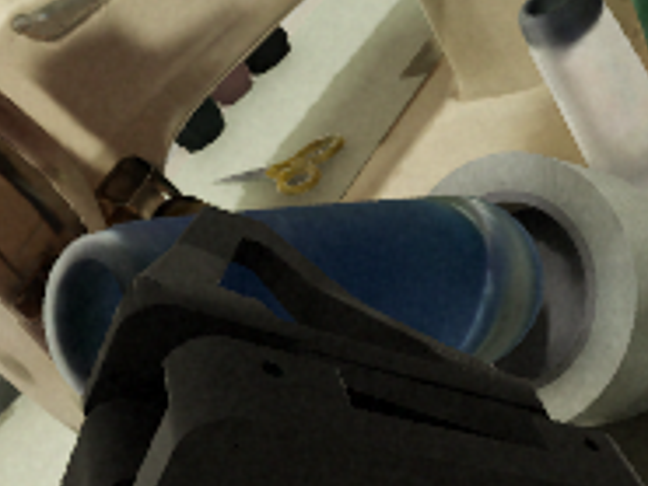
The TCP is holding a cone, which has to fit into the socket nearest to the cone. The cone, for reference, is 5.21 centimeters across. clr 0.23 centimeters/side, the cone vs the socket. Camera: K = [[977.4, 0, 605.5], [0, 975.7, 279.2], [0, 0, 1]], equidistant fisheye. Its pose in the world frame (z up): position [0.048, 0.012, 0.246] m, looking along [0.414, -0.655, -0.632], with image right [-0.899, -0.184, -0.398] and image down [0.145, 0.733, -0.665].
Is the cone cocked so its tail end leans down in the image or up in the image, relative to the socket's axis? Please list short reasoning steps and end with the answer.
Leading end at [477, 280]
50 mm back along its center line: [384, 290]
If it were straight, that would be at [376, 276]
The difference has a component of 13.2 px down in the image
At about 3.78 px/mm, that's 13.2 / 3.78 = 3.5 mm
Its tail end leans asin(3.5 / 50) = 4° that way, so its leading end points up in the image
Answer: down
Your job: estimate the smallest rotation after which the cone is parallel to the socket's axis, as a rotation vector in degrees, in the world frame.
[4, 2, -2]
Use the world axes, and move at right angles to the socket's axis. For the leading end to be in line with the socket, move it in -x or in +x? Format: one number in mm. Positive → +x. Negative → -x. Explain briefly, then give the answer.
Move down in the image ≈ 3.6 mm, along [0.17, 0.74, -0.65]
Move away from the camera ≈ -7.0 mm, along [0.99, -0.13, 0.11]
x: 3.6 × 0.17 + -7.0 × 0.99 = -6.3 mm
Answer: -6.3
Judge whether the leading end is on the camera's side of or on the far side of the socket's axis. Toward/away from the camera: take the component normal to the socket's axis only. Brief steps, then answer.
Leading end at [477, 280], socket at [504, 292]
Gap along the axis ≈ 4.8 mm
Pushed straight in, it lands at [485, 280]
Its miss has a component of 19.2 px away from the camera
Scale that way ≈ 2.74 px/mm
Offset = 19.2 / 2.74 = 7.0 mm
Answer: far side
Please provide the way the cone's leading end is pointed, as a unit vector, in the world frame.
[0.04, -0.71, -0.70]
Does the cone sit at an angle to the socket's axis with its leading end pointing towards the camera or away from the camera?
away
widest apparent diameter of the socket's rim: 184 px
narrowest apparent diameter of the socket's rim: 157 px
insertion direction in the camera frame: [0.42, 0.02, 0.91]
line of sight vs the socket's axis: 31°
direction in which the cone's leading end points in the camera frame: [0.37, -0.05, 0.93]
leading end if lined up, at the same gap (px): [496, 292]
